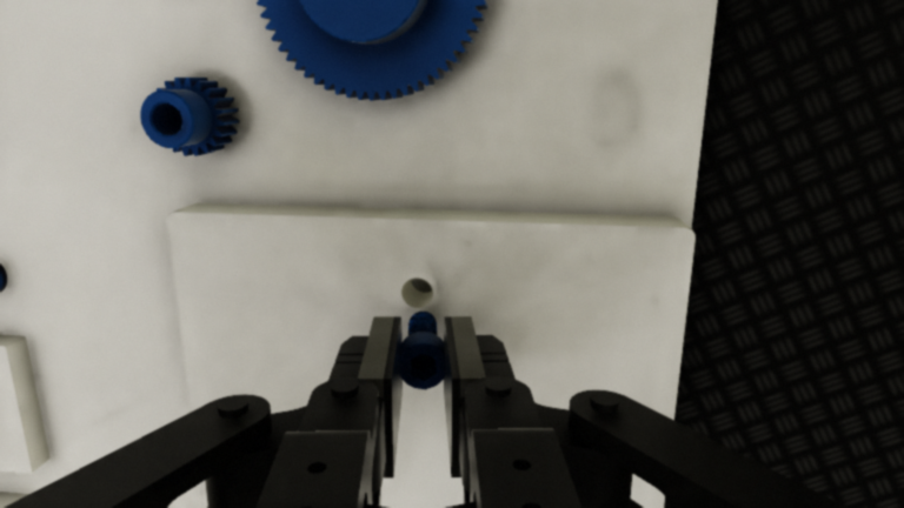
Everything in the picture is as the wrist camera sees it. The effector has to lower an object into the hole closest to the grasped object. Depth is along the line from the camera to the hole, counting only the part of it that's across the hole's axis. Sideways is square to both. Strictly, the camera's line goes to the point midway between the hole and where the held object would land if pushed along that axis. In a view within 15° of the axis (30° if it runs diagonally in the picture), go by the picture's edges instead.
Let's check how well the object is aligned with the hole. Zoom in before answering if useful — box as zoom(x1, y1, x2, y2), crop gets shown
zoom(360, 250, 510, 400)
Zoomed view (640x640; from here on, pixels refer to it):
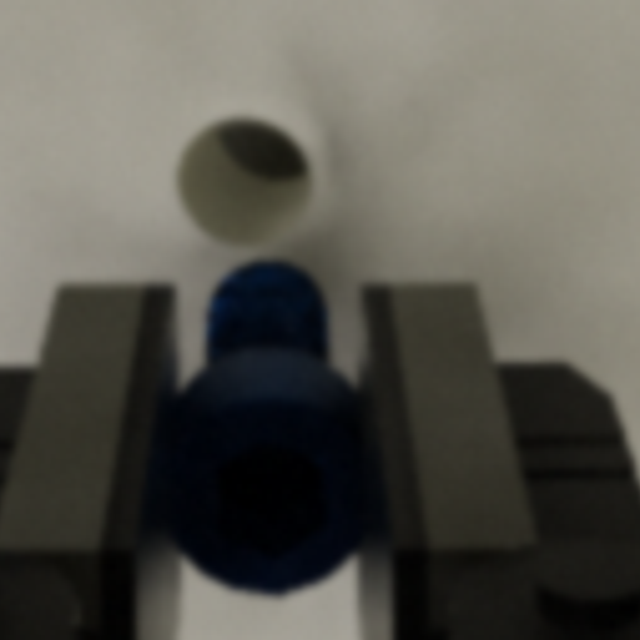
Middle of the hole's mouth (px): [244, 183]
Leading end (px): [267, 312]
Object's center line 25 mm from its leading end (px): [269, 477]
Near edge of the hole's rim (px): [271, 126]
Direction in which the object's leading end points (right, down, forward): [-0.05, -0.27, 0.96]
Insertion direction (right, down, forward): [0.12, -0.27, 0.96]
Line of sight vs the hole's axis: 22 degrees
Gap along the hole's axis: 3.7 mm
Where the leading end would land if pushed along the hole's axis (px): [276, 291]

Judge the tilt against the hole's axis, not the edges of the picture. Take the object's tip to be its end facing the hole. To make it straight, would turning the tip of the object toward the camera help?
Yes

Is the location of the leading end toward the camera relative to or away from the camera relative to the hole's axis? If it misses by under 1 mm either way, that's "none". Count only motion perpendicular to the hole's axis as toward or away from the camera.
Away

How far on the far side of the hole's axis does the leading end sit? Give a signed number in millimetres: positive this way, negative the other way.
+6.2

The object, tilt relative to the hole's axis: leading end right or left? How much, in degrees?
Left, 9 degrees

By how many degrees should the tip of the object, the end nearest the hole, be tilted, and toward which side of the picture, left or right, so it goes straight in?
9° to the right
